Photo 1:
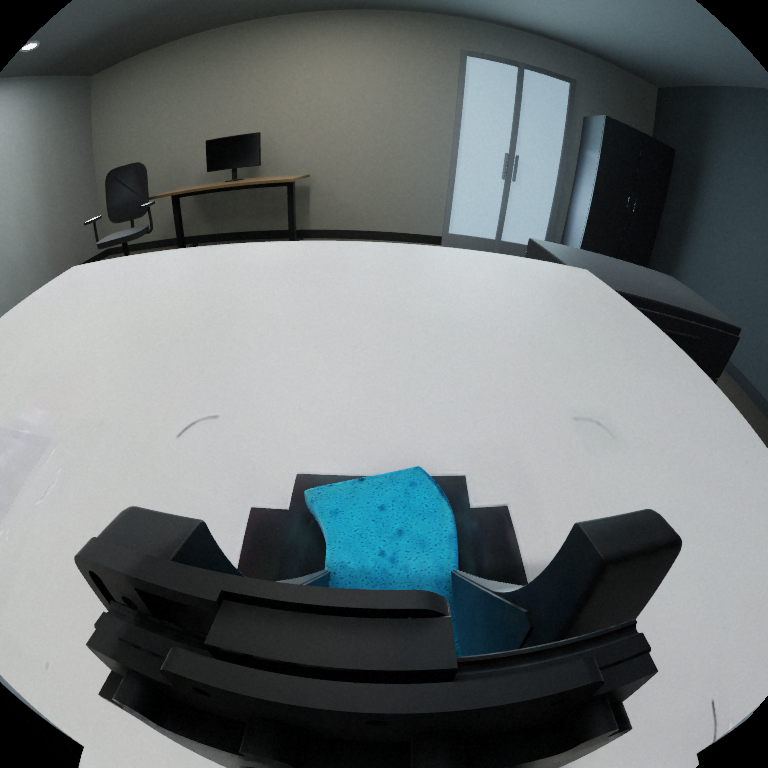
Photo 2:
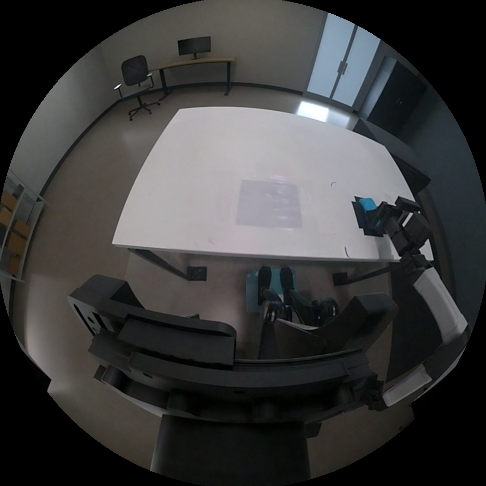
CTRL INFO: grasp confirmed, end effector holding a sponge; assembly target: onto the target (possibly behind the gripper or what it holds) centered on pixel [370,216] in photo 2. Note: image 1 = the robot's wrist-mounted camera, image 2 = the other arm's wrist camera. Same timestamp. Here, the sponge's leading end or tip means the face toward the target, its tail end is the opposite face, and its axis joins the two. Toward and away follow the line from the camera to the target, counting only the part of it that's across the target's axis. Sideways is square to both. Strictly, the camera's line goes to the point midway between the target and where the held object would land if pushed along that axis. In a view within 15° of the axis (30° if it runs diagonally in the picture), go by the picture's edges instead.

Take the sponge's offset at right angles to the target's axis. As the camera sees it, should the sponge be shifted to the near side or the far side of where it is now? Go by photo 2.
the near side

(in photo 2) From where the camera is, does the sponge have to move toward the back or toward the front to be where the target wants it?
front

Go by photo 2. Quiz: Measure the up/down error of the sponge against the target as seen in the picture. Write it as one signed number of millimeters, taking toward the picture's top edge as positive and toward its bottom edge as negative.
+6.1 mm
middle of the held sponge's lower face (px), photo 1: (388, 582)
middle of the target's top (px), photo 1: (384, 599)
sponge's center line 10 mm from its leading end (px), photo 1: (390, 576)
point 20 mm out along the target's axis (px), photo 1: (387, 587)
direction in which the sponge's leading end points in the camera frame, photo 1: [-0.07, 0.79, 0.61]
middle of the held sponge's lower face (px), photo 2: (370, 213)
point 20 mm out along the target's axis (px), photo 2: (373, 213)
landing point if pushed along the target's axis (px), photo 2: (369, 214)
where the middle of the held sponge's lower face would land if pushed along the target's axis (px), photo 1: (388, 583)
